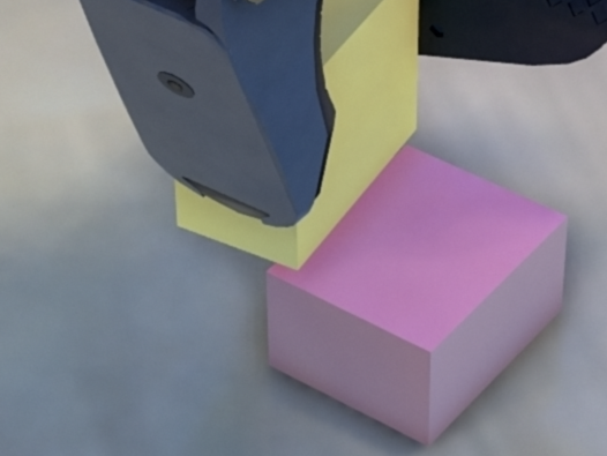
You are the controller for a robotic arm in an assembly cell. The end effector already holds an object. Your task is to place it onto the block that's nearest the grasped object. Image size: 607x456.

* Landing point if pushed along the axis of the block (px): [299, 187]
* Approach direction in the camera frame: [0.05, 0.76, 0.65]
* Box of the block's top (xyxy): [264, 143, 569, 353]
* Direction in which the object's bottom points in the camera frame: [0.05, 0.76, 0.65]

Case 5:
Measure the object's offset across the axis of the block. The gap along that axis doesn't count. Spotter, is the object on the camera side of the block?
No

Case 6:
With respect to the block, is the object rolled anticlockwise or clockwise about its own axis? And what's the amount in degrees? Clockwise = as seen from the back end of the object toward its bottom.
Anticlockwise, 6.9°
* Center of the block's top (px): [418, 243]

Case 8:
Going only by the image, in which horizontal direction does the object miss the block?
Leftward

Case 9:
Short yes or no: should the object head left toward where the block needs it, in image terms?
No

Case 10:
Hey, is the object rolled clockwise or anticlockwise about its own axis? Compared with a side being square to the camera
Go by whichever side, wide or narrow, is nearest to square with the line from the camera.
Clockwise
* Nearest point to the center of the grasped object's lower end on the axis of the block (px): [418, 233]

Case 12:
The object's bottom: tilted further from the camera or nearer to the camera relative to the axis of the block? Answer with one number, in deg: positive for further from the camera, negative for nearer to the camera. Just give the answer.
0.1
